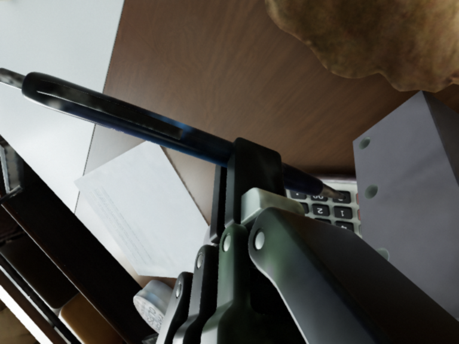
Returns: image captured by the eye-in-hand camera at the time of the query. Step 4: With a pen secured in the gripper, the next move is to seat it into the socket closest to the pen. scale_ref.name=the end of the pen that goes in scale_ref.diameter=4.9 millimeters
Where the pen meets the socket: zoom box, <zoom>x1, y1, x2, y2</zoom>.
<zoom>290, 140, 400, 250</zoom>
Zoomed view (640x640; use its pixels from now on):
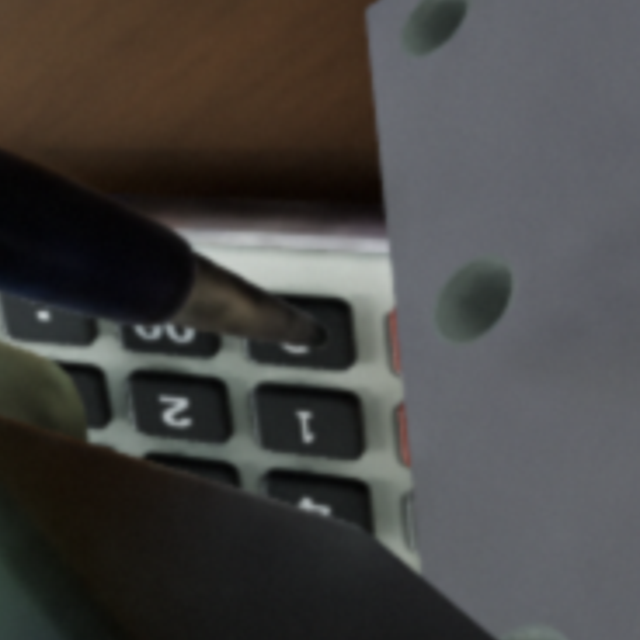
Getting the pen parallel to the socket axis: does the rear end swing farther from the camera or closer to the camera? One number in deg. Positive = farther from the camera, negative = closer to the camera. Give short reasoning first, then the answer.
If it were straight, the pen would be seen about 55° from end-on
It's seen about 47° from end-on
Its rear end leans 55 - 47 = 8° closer to the camera, so its leading end points farther from the camera
Answer: 8
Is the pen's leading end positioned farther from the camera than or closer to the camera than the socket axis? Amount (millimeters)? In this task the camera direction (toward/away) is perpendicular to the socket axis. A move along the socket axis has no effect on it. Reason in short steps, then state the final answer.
Leading end at [324, 338], socket at [473, 300]
Gap along the axis ≈ 9.7 mm
Pushed straight in, it lands at [413, 386]
Its miss has a component of 3.8 px farther from the camera
Scale that way ≈ 8.08 px/mm
Offset = 3.8 / 8.08 = 0.5 mm
Answer: farther, 0.5 mm
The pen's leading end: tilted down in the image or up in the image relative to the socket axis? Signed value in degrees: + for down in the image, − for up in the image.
-6
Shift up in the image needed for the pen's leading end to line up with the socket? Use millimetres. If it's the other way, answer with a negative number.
8.7
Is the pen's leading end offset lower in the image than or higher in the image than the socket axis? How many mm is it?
lower, 8.7 mm
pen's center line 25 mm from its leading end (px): [87, 253]
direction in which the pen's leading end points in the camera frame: [0.88, 0.30, 0.36]
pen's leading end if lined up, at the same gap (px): [384, 250]
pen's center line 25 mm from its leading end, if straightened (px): [82, 207]
